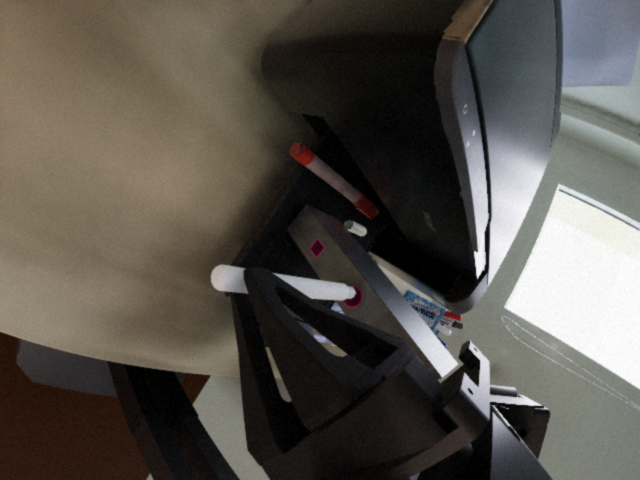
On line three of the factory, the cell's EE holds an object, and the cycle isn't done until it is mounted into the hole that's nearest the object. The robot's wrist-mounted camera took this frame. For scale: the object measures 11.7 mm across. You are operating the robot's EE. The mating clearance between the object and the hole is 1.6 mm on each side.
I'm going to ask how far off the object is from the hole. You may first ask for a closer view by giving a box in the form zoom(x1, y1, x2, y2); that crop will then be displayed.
zoom(290, 240, 390, 340)
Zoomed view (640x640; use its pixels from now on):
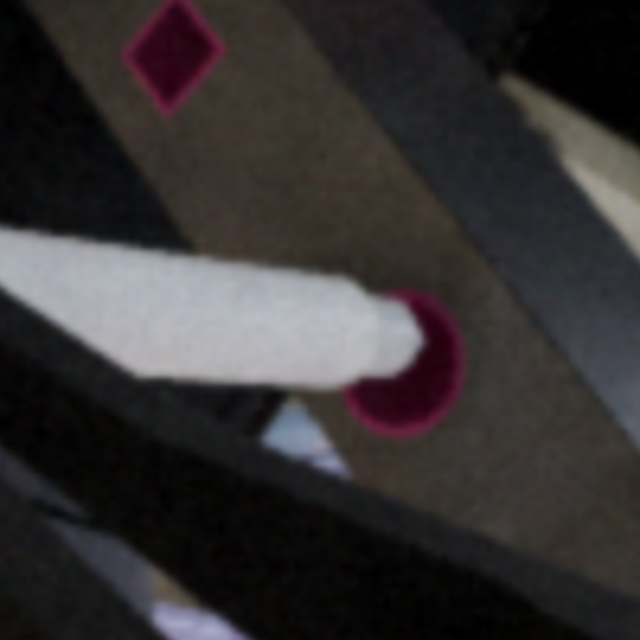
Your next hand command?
Shift the object 2.8 mm down in the image and 2.6 mm away from the camera. Then guide it straight in.
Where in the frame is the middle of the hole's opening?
(399, 362)
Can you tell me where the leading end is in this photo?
(417, 340)
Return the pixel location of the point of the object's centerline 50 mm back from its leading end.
(141, 313)
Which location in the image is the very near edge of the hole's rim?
(456, 368)
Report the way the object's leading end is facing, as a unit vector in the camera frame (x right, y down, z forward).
[0.61, 0.19, 0.77]
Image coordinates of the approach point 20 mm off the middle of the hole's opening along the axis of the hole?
(301, 354)
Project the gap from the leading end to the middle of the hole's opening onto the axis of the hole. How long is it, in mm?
0.9 mm
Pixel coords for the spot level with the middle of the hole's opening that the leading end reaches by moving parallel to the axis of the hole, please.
(421, 340)
